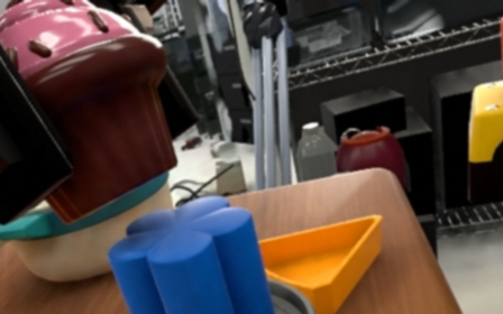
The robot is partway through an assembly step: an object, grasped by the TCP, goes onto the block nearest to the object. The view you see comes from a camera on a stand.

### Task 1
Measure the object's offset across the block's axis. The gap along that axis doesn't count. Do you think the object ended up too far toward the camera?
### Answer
No
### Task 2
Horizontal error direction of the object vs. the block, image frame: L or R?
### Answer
L
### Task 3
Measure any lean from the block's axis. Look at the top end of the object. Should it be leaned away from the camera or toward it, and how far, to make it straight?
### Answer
Toward the camera, 16 degrees
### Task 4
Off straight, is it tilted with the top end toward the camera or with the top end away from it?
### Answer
Top away
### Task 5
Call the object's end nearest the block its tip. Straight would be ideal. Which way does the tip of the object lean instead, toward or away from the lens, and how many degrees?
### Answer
Toward the lens, 16°
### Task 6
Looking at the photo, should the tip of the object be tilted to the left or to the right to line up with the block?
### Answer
To the left.
